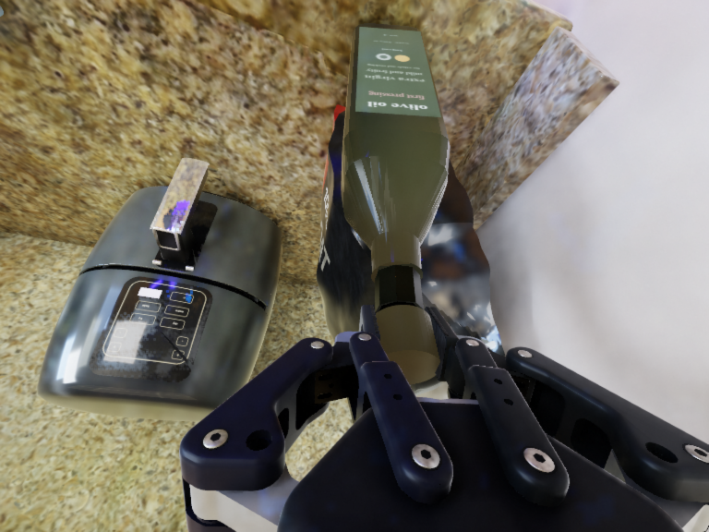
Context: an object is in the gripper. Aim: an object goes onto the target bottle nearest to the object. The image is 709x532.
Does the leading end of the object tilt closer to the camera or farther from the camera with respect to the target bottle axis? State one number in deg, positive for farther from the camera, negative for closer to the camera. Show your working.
If it were straight, the object would be seen about 67° from end-on
It's seen about 54° from end-on
Its back end leans 67 - 54 = 13° closer to the camera, so its leading end points farther from the camera
Answer: +13

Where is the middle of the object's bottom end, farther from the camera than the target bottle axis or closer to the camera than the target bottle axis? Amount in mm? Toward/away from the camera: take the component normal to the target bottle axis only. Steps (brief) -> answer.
Leading end at (400, 323), target bottle at (399, 311)
Gap along the axis ≈ 9.0 mm
Pushed straight on, it lands at (399, 308)
Its miss has a component of 3.2 px closer to the camera
Scale that way ≈ 0.81 px/mm
Offset = 3.2 / 0.81 = 4.0 mm
Answer: closer, 4.0 mm
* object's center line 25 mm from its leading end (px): (405, 367)
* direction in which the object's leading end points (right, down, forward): [0.00, -0.68, 0.73]
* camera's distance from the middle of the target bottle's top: 16.9 cm
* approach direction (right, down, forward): [0.03, -0.83, 0.56]
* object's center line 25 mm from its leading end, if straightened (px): (403, 372)
